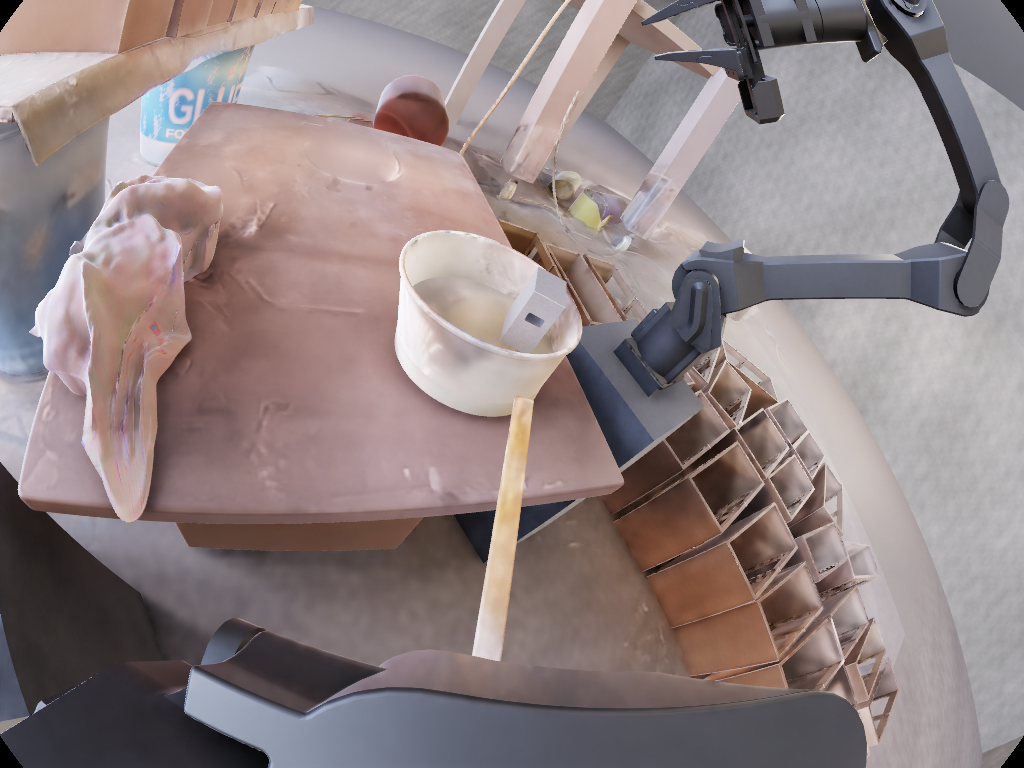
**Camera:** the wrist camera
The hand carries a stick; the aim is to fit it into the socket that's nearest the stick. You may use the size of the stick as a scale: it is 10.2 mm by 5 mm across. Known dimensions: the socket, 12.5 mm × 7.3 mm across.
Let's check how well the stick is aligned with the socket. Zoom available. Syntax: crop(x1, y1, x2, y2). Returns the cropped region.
crop(410, 210, 640, 440)
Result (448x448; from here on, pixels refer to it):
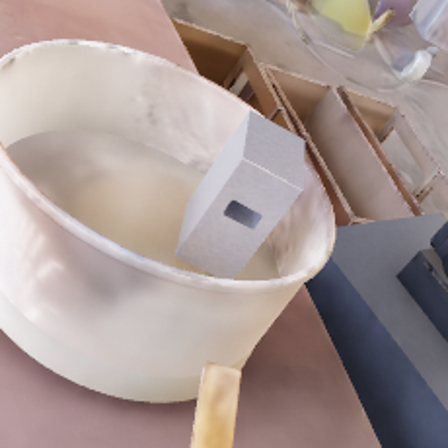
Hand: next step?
Turn the stick 12° clockwise, as seen from its rear end. Then slide it straight in.
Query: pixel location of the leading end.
x=221, y=370
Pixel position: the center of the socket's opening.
x=242, y=214
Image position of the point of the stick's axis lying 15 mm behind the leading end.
x=216, y=410
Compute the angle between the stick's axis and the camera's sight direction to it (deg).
45
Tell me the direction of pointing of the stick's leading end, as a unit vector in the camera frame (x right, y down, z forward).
[0.12, -0.67, 0.73]
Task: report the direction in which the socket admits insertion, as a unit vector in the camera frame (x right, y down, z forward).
[0.12, -0.68, 0.72]
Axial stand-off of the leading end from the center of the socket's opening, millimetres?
74.9 mm
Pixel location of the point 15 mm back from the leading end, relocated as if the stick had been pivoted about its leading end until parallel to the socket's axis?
x=216, y=411
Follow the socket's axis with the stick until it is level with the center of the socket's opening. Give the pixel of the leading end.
x=243, y=214
